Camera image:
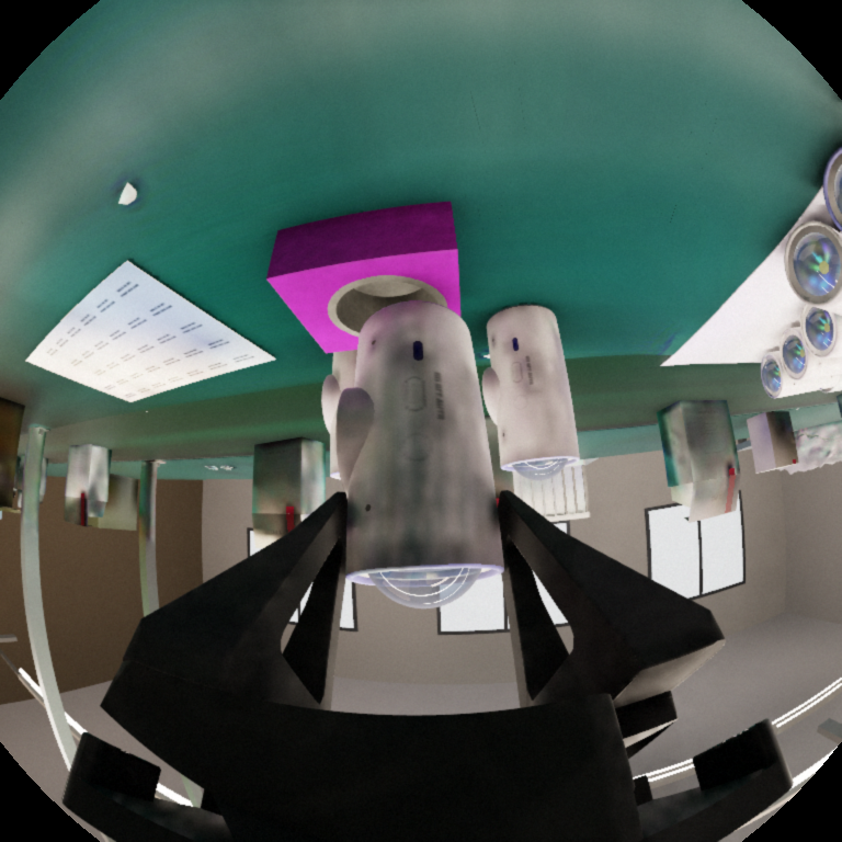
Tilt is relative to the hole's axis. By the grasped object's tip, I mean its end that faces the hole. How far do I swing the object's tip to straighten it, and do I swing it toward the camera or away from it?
16°, toward the camera
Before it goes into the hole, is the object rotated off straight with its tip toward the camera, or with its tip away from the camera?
It's rotated with its tip away from the camera.
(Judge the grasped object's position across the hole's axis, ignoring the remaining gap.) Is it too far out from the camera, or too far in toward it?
Too far in toward the camera, 8.3 mm.
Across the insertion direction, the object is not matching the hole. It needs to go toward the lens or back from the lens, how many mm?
Back from the lens, 8.3 mm.
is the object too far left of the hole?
no
